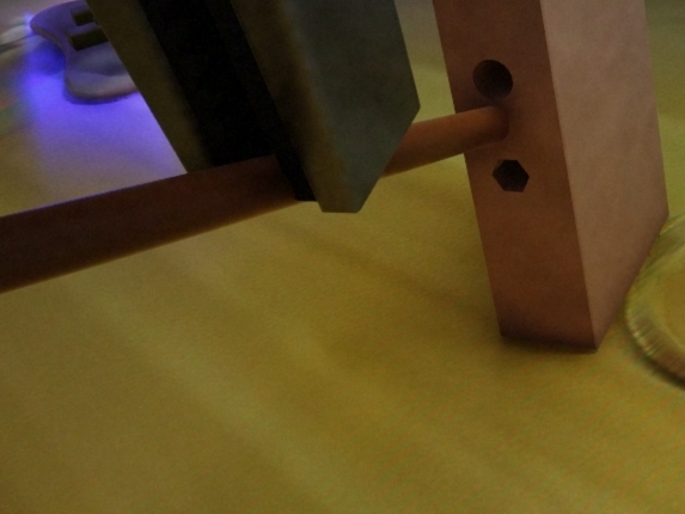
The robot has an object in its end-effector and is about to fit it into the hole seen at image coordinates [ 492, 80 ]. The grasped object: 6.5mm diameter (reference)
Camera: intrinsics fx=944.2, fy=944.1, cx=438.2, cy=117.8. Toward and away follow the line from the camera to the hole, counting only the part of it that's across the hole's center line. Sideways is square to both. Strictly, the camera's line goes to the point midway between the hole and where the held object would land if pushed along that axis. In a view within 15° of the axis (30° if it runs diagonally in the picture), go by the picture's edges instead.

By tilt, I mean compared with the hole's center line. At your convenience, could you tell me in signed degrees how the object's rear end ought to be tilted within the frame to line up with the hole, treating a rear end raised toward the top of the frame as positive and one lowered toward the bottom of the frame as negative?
-12°
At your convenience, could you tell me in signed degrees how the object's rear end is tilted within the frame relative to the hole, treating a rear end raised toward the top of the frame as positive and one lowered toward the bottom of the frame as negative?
+12°
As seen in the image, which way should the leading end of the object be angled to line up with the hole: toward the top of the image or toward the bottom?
top
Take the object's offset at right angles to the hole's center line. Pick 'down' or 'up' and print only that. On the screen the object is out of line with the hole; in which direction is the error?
down
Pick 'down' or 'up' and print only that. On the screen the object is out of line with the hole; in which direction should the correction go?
up
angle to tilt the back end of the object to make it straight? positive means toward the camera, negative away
-16°
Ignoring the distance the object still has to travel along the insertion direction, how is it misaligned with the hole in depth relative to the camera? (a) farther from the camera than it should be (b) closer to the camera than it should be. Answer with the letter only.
a
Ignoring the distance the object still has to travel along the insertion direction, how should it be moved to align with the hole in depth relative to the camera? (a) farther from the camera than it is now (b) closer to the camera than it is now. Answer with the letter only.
b
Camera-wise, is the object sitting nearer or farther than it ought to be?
farther
